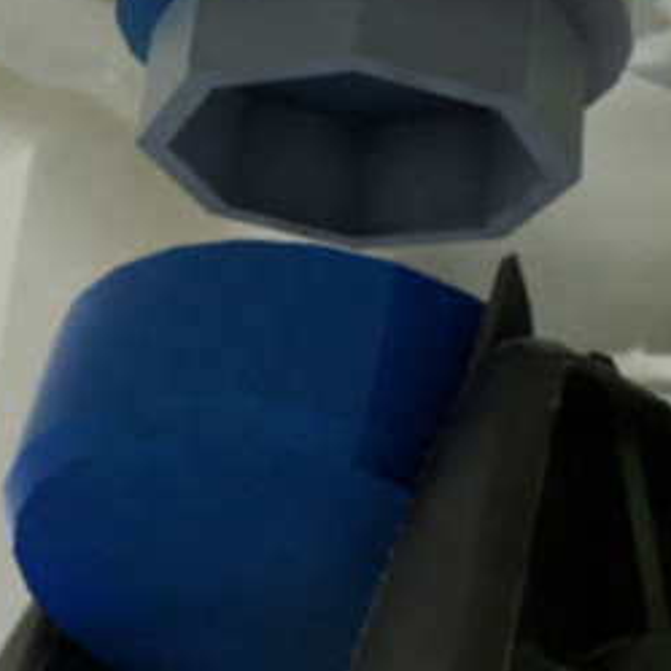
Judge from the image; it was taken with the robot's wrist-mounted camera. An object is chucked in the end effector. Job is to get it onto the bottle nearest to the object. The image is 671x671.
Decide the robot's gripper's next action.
Swing the object's tail end 6 deg right and 16 deg away from the camera, pivoting on its leading end. Move the object 4.9 mm towards the camera. Then slide it straight on.
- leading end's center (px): (317, 422)
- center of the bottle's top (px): (353, 163)
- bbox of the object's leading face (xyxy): [50, 238, 597, 577]
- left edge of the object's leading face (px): (49, 369)
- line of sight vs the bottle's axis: 64 deg
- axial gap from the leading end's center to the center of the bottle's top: 11.2 mm
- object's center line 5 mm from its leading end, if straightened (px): (307, 525)
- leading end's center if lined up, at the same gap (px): (333, 388)
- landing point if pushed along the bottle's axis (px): (337, 205)
